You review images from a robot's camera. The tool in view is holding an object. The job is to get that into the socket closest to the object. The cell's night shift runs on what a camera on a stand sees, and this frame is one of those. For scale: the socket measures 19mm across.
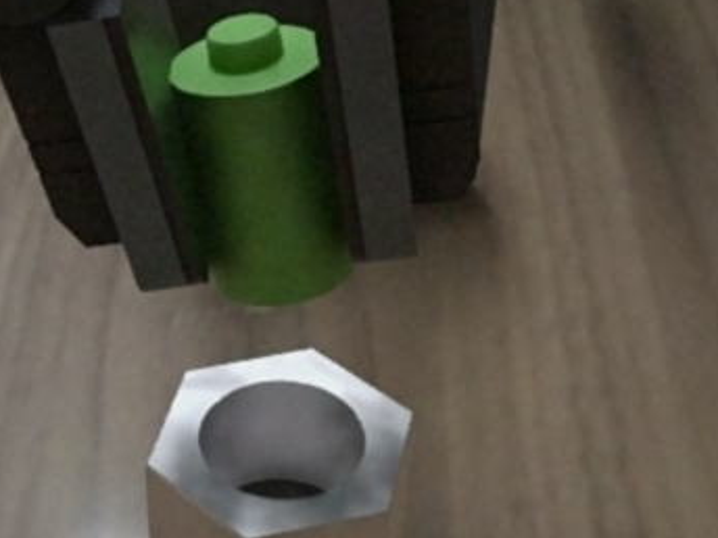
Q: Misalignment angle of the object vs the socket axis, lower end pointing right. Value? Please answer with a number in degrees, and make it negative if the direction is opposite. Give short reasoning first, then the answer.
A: Lower end at (284, 265)
20 mm back along its center line: (254, 99)
If it were straight, that would be at (286, 110)
The difference has a component of 33.0 px left
At about 9.97 px/mm, that's 33.0 / 9.97 = 3.3 mm
Its rear end leans asin(3.3 / 20) = 9° that way, so its lower end points right
Answer: 9
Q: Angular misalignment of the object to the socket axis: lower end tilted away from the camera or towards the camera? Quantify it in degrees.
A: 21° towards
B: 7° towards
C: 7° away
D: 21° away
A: B
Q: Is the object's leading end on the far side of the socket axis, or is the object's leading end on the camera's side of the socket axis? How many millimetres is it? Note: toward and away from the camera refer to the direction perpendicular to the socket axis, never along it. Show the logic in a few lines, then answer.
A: Lower end at (284, 265), socket at (281, 437)
Gap along the axis ≈ 20.9 mm
Pushed straight in, it lands at (281, 405)
Its miss has a component of 32.1 px away from the camera
Scale that way ≈ 6.15 px/mm
Offset = 32.1 / 6.15 = 5.2 mm
Answer: far side, 5.2 mm
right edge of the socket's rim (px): (365, 440)
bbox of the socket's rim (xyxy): [198, 380, 365, 500]
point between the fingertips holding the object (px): (266, 166)
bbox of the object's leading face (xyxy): [210, 227, 358, 307]
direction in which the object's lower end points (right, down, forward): [0.19, 0.84, 0.50]
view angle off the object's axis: 59°
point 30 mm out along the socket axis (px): (285, 228)
